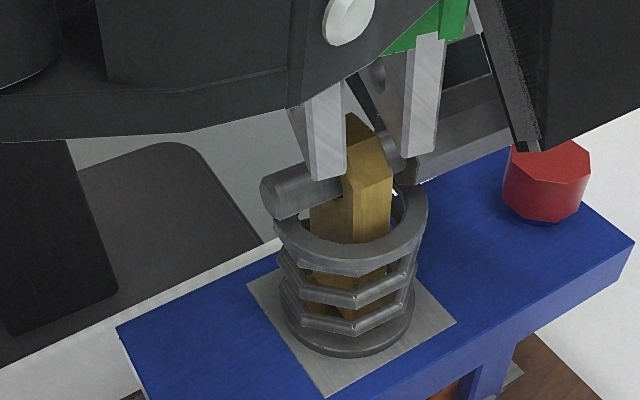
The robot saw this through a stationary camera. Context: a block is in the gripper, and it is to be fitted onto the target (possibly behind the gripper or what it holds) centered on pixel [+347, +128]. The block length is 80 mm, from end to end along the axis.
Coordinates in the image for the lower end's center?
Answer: x=348, y=112
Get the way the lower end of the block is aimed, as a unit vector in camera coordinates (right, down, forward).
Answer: [0.05, 0.63, 0.78]
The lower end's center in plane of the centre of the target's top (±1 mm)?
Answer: No
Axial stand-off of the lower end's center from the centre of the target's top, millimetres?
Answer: 5 mm
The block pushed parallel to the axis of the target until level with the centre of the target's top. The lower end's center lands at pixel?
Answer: x=348, y=136
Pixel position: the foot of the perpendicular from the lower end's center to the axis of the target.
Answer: x=348, y=105
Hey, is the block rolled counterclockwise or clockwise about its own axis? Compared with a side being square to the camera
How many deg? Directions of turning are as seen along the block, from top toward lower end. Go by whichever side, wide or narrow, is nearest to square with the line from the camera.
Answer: Counterclockwise, 17.0°
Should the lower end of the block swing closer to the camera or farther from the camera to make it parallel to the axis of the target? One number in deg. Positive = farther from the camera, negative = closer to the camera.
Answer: -6.4
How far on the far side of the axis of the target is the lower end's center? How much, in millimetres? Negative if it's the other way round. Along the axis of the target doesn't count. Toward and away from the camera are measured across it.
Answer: -2
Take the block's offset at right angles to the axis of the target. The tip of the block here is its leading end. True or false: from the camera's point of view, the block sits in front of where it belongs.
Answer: True
